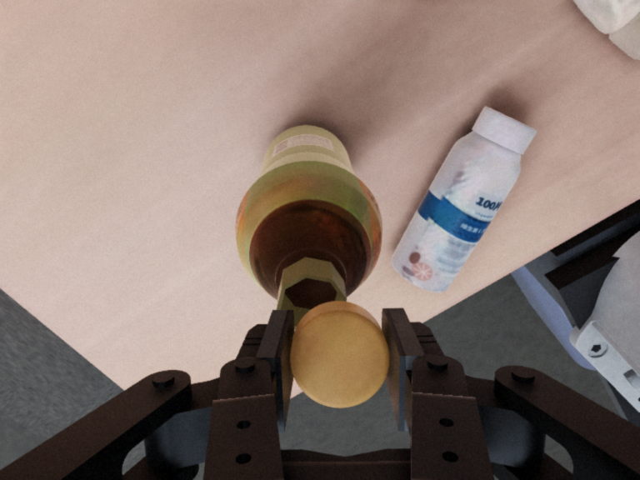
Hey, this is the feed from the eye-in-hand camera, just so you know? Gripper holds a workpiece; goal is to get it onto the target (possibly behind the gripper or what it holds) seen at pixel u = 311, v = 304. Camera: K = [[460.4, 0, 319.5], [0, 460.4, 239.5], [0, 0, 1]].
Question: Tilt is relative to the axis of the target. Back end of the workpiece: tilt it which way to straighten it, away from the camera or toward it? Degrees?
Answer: Away from the camera, 23°
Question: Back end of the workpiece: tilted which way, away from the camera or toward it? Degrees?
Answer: Toward the camera, 23°
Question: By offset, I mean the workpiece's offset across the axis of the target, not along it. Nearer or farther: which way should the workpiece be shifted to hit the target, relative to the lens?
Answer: Nearer
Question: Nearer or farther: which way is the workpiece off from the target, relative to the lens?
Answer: Farther
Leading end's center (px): (338, 345)
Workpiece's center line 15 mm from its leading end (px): (339, 359)
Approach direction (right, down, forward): [-0.03, -0.43, 0.90]
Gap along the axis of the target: 15.9 mm
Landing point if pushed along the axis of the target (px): (335, 317)
